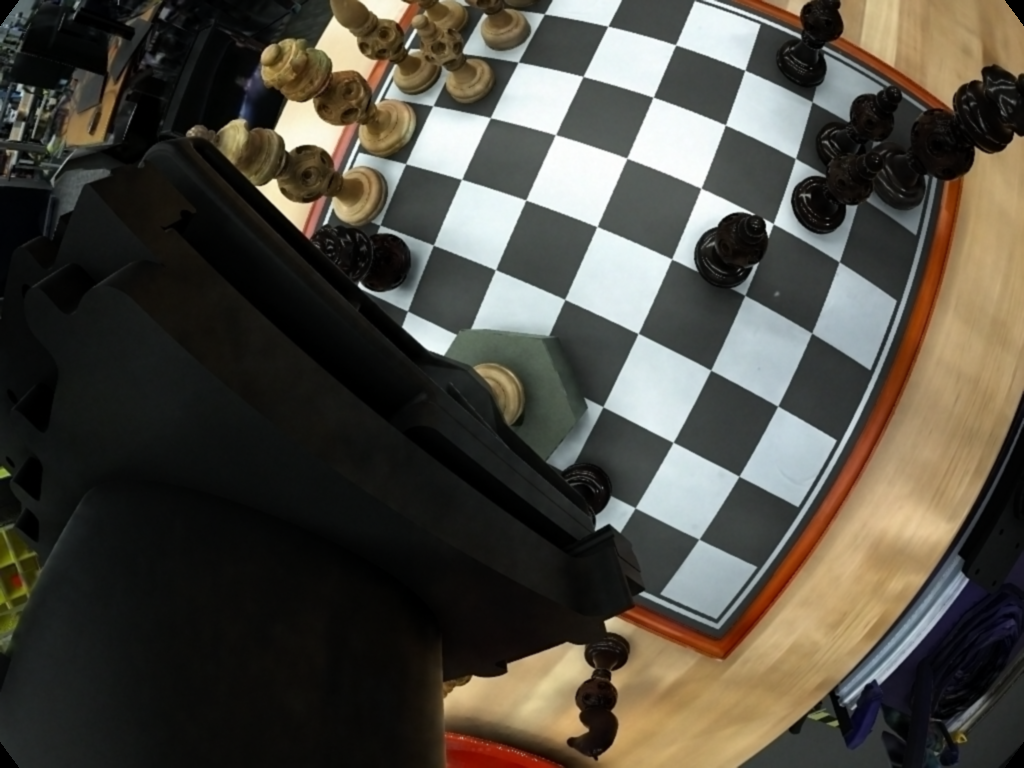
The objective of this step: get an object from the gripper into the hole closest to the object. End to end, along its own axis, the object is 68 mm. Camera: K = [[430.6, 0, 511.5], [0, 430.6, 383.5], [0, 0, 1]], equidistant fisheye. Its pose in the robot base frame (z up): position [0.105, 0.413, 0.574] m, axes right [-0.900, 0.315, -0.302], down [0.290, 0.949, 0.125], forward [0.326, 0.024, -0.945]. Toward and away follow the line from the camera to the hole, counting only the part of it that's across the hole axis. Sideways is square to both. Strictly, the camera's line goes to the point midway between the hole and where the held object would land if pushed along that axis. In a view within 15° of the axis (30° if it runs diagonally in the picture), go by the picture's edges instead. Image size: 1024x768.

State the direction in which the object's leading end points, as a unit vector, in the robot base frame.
[0.01, 0.01, -1.00]

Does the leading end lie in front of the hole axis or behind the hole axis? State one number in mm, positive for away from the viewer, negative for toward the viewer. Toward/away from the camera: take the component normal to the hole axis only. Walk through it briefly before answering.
Leading end at (494, 395), hole at (493, 408)
Gap along the axis ≈ 4.7 mm
Pushed straight in, it lands at (497, 393)
Its miss has a component of 10.4 px toward the viewer
Scale that way ≈ 2.11 px/mm
Offset = 10.4 / 2.11 = 4.9 mm
Answer: -4.9

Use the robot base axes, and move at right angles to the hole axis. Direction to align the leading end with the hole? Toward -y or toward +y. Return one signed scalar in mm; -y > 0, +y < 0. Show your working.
Move toward the bottom of the picture ≈ 4.7 mm, along [-0.13, 0.99, 0.00]
Move away from the viewer ≈ 4.9 mm, along [0.99, 0.13, 0.00]
y: 4.7 × 0.99 + 4.9 × 0.13 = 5.3 mm
Answer: -5.3

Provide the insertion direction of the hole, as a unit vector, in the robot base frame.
[0.00, 0.00, -1.00]

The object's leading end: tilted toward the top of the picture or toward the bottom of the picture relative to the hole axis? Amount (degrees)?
0 deg

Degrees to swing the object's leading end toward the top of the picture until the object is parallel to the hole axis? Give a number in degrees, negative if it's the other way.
0

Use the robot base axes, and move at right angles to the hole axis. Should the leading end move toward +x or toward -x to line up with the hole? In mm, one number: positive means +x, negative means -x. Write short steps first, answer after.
Move toward the bottom of the picture ≈ 4.7 mm, along [-0.13, 0.99, 0.00]
Move away from the viewer ≈ 4.9 mm, along [0.99, 0.13, 0.00]
x: 4.7 × -0.13 + 4.9 × 0.99 = 4.2 mm
Answer: 4.2
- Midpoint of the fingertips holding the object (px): (450, 395)
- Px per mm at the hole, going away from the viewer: 2.1
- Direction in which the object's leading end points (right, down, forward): [0.30, -0.12, 0.95]
